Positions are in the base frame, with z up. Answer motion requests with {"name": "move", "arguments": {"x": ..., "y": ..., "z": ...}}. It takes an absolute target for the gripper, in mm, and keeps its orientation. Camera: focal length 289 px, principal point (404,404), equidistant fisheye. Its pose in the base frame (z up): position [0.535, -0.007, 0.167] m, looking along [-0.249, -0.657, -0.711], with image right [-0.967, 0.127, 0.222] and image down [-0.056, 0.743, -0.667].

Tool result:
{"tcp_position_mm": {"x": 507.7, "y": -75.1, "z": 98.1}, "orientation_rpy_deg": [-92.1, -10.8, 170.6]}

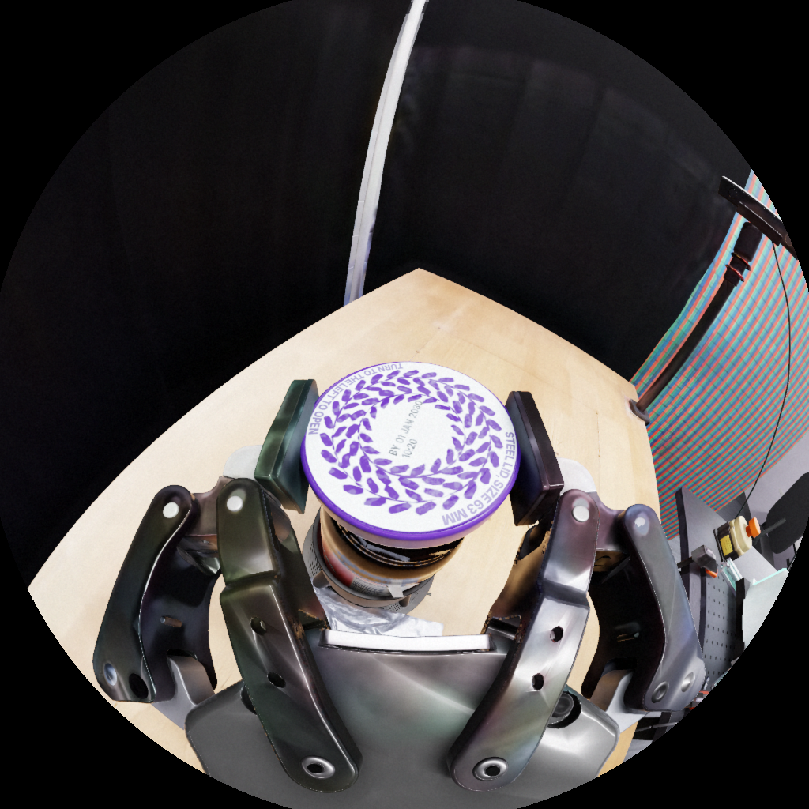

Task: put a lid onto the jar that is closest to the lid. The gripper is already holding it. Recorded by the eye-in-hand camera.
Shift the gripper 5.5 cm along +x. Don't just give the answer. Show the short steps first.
Now at {"x": 507.7, "y": -75.1, "z": 98.1}
Move by {"x": 55.0, "y": 0.0, "z": 0.0}
x: 507.7 + 55.0 = 562.7
y: -75.1 + 0.0 = -75.1
z: 98.1 + 0.0 = 98.1
Final answer: {"name": "move", "arguments": {"x": 562.7, "y": -75.1, "z": 98.1}}
